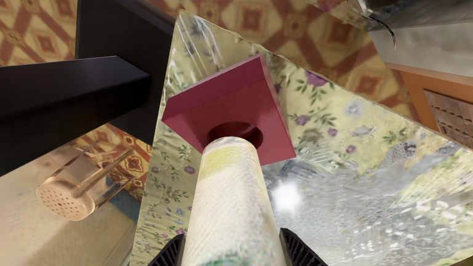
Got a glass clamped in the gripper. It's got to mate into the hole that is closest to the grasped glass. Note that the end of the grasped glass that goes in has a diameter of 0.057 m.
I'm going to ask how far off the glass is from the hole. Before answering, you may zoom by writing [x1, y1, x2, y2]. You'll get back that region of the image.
[120, 36, 350, 266]
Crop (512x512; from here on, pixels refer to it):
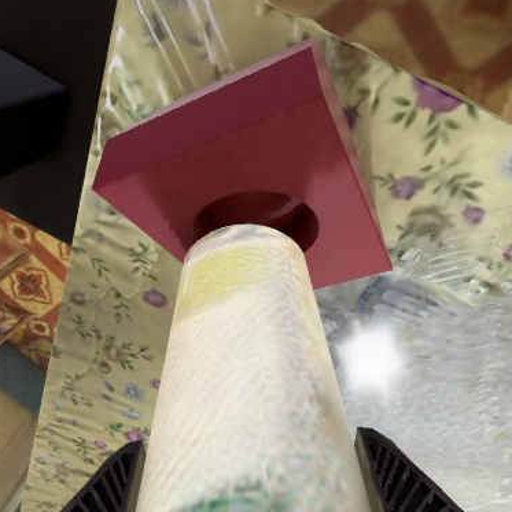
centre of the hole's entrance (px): [255, 234]
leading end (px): [244, 265]
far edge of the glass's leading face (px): [246, 300]
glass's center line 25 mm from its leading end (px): [246, 310]
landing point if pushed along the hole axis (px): [244, 248]
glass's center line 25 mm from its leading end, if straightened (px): [245, 316]
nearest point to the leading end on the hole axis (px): [256, 251]

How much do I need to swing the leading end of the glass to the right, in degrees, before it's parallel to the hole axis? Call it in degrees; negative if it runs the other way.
1

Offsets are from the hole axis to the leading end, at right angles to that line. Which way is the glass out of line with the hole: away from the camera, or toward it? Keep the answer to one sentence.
It is out of line away from the camera.

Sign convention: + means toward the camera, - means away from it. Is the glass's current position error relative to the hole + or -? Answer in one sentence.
The error is -.

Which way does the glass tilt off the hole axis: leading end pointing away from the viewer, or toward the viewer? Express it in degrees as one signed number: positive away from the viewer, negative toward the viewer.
10
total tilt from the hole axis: 10 deg
